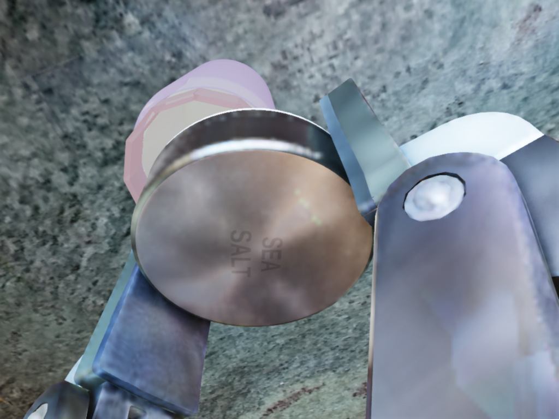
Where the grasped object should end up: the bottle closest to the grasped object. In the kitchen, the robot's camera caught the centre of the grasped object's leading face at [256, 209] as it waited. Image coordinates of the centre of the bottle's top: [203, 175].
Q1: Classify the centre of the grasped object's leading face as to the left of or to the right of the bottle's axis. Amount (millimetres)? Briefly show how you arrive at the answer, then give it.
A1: Leading end at [256, 209], bottle at [203, 175]
Gap along the axis ≈ 15.4 mm
Pushed straight on, it lands at [255, 182]
Its miss has a component of 52.2 px right
Scale that way ≈ 4.09 px/mm
Offset = 52.2 / 4.09 = 12.8 mm
=> right, 12.8 mm
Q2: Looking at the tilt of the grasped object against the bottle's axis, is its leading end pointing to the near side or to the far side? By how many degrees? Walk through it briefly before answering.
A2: If it were straight, the grasped object would be seen about 26° from end-on
It's seen about 36° from end-on
Its tail end leans 36 - 26 = 10° to the far side, so its leading end points to the near side
=> near side, 10 degrees
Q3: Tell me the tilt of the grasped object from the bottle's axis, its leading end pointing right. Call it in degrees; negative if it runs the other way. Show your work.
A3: Leading end at [256, 209]
10 mm back along its center line: [256, 240]
If it were straight, that would be at [256, 232]
The difference has a component of 1.2 px right
At about 5.29 px/mm, that's 1.2 / 5.29 = 0.2 mm
Its tail end leans asin(0.2 / 10) = 1° that way, so its leading end points left
=> -1
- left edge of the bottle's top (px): [122, 162]
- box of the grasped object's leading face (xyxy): [148, 106, 361, 281]
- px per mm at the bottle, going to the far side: 3.8
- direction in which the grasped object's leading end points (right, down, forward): [-0.05, -0.59, 0.80]
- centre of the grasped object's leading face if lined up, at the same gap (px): [195, 201]
